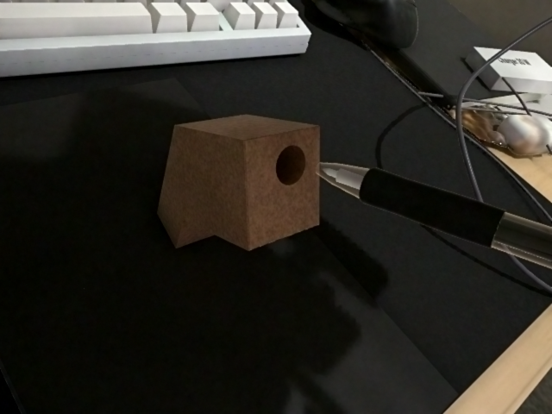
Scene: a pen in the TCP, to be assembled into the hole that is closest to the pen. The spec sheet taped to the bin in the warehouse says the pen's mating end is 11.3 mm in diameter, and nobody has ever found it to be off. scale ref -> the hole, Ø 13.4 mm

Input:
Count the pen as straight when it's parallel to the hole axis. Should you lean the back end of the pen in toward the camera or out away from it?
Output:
toward
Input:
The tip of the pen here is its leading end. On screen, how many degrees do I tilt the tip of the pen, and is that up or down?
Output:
5°, down
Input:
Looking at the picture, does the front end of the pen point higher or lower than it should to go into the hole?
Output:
higher
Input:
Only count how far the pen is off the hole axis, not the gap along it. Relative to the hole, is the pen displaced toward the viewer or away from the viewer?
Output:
Away from the viewer
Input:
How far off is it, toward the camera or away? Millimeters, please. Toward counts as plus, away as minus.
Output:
-1 mm
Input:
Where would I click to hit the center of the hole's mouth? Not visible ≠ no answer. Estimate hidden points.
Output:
(291, 165)
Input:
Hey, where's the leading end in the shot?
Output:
(318, 167)
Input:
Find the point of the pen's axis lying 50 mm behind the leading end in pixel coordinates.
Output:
(478, 222)
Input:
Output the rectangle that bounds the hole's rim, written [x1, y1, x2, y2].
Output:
[275, 145, 305, 185]
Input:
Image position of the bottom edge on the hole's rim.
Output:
(286, 185)
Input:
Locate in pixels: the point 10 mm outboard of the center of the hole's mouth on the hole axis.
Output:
(312, 170)
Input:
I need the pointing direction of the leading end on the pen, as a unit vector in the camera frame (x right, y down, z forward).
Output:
[-0.82, -0.33, 0.47]
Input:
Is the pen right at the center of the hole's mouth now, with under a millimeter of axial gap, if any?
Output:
No
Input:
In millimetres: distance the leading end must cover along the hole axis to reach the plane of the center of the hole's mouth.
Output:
11 mm
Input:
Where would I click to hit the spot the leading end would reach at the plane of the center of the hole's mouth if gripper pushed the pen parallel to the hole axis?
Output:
(293, 162)
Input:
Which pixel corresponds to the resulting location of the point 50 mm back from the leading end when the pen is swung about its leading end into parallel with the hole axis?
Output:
(467, 203)
